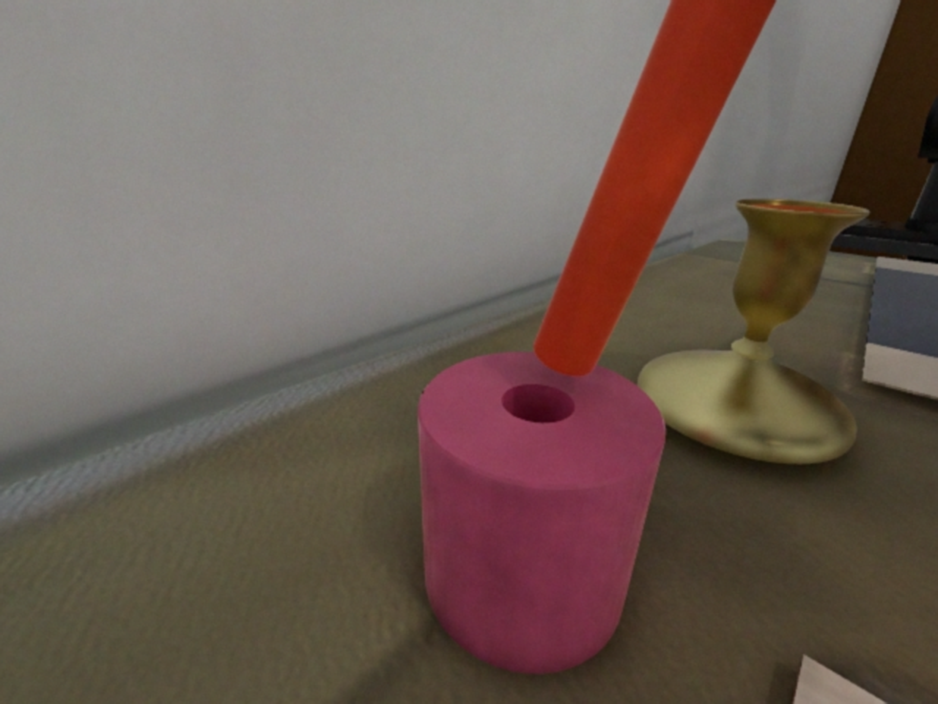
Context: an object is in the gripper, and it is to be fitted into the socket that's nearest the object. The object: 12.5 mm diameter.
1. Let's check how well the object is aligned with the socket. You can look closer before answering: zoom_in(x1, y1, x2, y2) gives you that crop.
zoom_in(400, 150, 760, 510)
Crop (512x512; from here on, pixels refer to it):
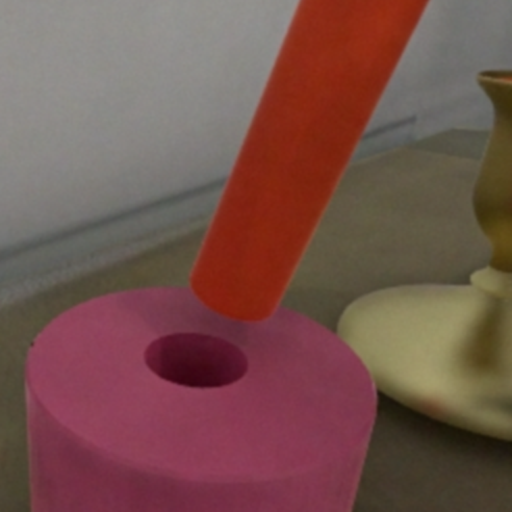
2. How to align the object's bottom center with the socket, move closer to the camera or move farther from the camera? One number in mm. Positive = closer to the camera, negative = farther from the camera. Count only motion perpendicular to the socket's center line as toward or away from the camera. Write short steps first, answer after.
Bottom at (229, 297), socket at (195, 358)
Gap along the axis ≈ 6.9 mm
Pushed straight in, it lands at (224, 340)
Its miss has a component of 21.4 px farther from the camera
Scale that way ≈ 3.63 px/mm
Offset = 21.4 / 3.63 = 5.9 mm
Answer: 5.9
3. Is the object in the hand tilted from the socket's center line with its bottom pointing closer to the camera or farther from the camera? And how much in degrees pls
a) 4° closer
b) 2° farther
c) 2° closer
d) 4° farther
d
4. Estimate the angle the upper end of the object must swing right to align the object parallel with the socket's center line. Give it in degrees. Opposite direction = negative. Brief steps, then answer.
Bottom at (229, 297)
30 mm back along its center line: (324, 84)
If it were straight, that would be at (256, 70)
The difference has a component of 68.1 px right
At about 8.91 px/mm, that's 68.1 / 8.91 = 7.6 mm
Its upper end leans asin(7.6 / 30) = 15° that way, so its bottom points left
Answer: -15
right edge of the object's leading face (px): (273, 311)
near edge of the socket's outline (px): (191, 387)
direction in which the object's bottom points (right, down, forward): [-0.25, 0.81, 0.53]
